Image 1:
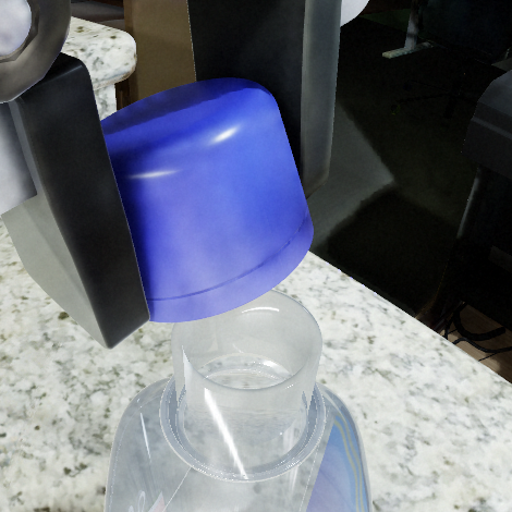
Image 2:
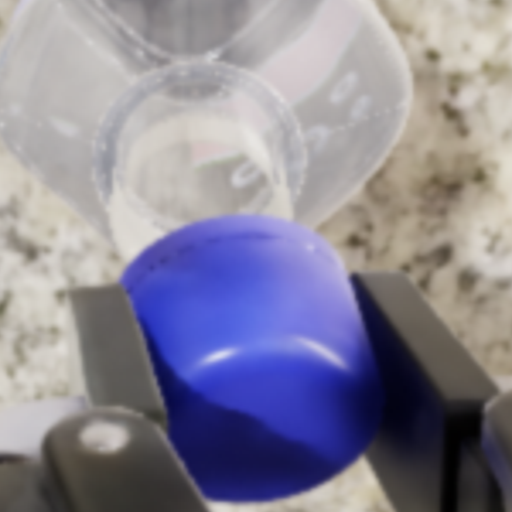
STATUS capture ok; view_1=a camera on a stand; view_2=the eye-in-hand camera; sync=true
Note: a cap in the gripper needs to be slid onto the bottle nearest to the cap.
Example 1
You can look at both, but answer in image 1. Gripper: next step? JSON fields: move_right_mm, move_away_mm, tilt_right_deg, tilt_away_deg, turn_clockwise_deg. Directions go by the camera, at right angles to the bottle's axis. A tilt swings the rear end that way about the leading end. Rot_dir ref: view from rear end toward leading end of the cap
{"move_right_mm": 5.9, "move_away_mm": -1.1, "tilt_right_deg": 19, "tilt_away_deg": -7, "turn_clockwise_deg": 0}
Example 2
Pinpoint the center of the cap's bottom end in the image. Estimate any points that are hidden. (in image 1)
(211, 253)
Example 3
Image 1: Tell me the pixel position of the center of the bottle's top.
(247, 336)
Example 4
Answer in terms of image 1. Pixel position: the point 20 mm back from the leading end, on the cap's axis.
(162, 129)
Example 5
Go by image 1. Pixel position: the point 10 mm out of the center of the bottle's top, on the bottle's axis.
(249, 292)
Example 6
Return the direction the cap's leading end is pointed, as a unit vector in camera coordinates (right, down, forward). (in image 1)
[0.28, 0.73, 0.63]
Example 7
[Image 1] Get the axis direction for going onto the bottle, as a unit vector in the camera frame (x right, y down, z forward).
[-0.05, 0.68, 0.73]
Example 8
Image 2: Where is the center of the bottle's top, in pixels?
(199, 215)
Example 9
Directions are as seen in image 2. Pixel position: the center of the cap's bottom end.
(227, 302)
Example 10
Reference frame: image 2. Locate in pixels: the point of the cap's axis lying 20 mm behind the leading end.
(258, 422)
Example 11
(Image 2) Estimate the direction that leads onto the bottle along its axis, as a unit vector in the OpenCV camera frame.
[0.14, -0.37, 0.92]
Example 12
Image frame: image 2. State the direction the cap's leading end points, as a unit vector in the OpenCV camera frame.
[-0.03, -0.64, 0.77]
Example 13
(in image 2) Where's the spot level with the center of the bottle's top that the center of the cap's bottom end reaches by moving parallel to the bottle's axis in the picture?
(223, 248)
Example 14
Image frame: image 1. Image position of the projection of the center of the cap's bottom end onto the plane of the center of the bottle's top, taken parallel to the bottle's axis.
(211, 330)
